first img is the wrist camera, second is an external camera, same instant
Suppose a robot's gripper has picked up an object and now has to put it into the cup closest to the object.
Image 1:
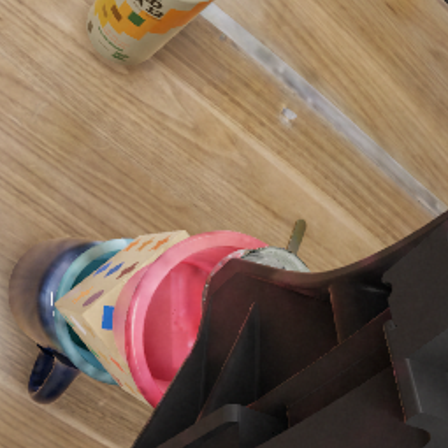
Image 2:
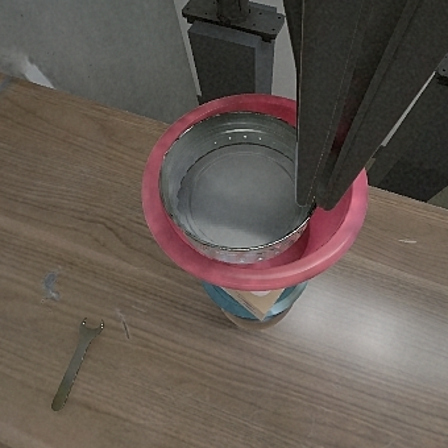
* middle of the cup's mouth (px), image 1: (226, 333)
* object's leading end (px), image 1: (248, 302)
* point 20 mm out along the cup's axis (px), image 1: (257, 339)
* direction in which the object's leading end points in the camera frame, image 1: [-0.45, 0.22, 0.87]
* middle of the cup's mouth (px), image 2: (256, 172)
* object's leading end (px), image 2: (244, 199)
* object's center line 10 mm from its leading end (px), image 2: (242, 181)
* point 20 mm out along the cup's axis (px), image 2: (256, 127)
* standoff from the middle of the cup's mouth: 4 mm
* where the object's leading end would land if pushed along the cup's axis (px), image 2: (244, 206)
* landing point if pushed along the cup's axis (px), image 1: (242, 302)

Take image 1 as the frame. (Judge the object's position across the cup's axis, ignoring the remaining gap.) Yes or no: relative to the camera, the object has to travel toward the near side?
Yes

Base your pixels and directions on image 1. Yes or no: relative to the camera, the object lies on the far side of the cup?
Yes

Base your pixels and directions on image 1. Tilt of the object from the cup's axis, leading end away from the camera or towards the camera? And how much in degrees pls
0 degrees
